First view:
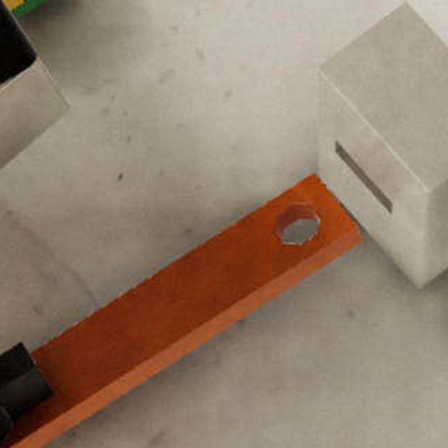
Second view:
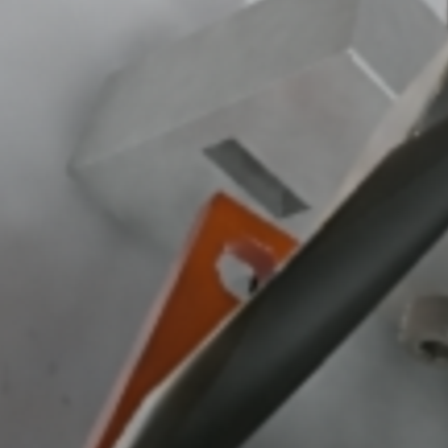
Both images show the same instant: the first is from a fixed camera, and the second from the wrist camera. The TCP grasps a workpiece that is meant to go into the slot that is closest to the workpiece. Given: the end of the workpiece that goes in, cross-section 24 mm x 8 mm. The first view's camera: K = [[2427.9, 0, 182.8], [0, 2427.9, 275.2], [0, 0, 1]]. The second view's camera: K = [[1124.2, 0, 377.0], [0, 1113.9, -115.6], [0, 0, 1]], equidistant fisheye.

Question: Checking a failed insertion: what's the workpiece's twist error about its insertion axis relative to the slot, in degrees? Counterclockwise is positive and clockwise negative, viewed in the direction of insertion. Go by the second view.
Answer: 18.5°
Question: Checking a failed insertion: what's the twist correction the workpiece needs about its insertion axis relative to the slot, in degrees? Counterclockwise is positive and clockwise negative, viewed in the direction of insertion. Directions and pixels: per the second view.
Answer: -18.5°
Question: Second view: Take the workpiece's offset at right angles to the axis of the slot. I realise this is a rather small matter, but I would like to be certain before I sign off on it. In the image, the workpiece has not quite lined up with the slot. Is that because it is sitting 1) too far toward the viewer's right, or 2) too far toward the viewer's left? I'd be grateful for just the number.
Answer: 1
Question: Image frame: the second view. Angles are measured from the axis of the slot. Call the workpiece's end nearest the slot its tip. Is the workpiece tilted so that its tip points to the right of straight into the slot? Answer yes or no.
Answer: yes
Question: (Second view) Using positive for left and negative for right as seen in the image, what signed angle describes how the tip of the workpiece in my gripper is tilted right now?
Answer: -6.6°
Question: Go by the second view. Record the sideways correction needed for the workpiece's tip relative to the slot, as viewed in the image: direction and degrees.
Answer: Left, 6.6°
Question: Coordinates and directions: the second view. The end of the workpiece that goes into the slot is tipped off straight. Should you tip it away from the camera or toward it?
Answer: toward
